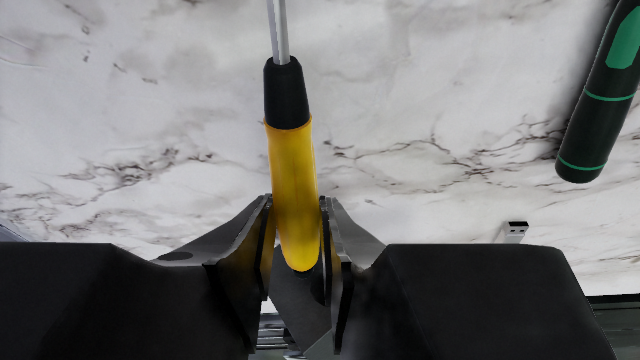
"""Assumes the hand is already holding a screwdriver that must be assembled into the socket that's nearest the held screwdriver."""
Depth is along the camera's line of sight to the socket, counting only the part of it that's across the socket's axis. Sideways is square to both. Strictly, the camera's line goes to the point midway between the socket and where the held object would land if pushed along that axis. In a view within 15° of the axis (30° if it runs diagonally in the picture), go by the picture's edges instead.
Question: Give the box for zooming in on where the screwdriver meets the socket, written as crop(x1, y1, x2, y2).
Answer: crop(220, 160, 410, 350)
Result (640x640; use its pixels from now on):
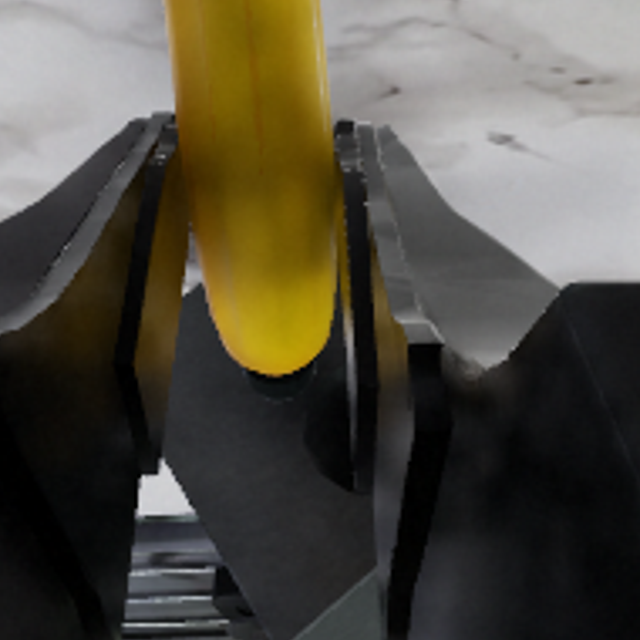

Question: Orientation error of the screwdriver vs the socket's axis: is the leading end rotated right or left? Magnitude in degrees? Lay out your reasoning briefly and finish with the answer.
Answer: Leading end at [281, 378]
50 mm back along its center line: [261, 189]
If it were straight, that would be at [158, 207]
The difference has a component of 95.1 px right
At about 7.5 px/mm, that's 95.1 / 7.5 = 12.7 mm
Its back end leans asin(12.7 / 50) = 15° that way, so its leading end points left
=> Left, 15°

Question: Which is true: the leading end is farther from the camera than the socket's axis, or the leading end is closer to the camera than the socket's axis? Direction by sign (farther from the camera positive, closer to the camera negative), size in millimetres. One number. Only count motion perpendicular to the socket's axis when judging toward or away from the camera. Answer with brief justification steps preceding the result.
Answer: Leading end at [281, 378], socket at [372, 420]
Gap along the axis ≈ 3.2 mm
Pushed straight in, it lands at [287, 386]
Its miss has a component of 77.7 px farther from the camera
Scale that way ≈ 5.32 px/mm
Offset = 77.7 / 5.32 = 14.6 mm
=> +14.6

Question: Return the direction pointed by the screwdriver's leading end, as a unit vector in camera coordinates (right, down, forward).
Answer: [0.02, 0.71, 0.70]

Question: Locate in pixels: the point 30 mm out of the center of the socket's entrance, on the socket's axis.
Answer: [315, 328]

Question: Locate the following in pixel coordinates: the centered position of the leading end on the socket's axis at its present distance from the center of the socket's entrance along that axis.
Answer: [367, 411]

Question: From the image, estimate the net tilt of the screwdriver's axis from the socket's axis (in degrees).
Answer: 16°
